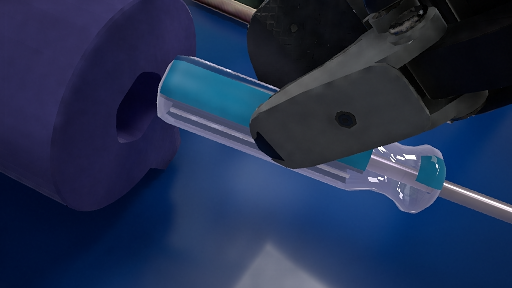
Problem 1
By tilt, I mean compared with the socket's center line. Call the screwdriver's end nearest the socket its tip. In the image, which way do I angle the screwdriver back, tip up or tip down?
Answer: Tip up

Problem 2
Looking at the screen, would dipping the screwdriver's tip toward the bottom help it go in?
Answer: No

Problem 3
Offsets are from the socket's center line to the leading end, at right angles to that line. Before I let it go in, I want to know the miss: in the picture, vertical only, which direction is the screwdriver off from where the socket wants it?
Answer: Up

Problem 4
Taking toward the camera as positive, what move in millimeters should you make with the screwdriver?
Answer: 1.9 mm

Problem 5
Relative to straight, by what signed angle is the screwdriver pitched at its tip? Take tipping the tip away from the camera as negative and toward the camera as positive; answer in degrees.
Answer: +8.1°

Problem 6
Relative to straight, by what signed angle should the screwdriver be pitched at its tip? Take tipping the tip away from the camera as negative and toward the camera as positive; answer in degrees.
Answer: -8.1°
